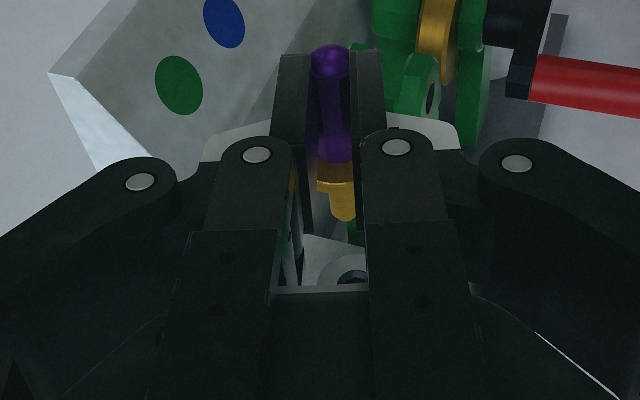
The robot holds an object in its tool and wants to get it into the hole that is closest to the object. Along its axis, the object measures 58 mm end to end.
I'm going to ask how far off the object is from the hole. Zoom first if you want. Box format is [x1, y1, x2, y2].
[210, 100, 480, 370]
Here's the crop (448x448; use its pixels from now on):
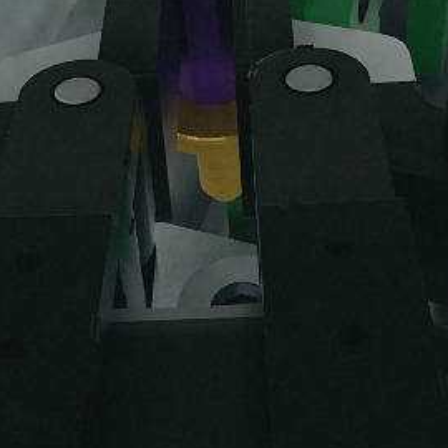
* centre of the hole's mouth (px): (241, 308)
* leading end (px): (225, 190)
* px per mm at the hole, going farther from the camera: 4.4
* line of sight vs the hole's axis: 32.3 deg
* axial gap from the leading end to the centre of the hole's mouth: 43 mm
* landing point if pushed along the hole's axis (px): (241, 326)
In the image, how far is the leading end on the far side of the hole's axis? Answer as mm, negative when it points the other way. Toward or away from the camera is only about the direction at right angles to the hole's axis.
-4
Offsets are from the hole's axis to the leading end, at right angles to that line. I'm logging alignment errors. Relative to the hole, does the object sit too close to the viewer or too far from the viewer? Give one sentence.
It sits too close to the viewer.
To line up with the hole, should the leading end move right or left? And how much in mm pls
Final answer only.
0 mm
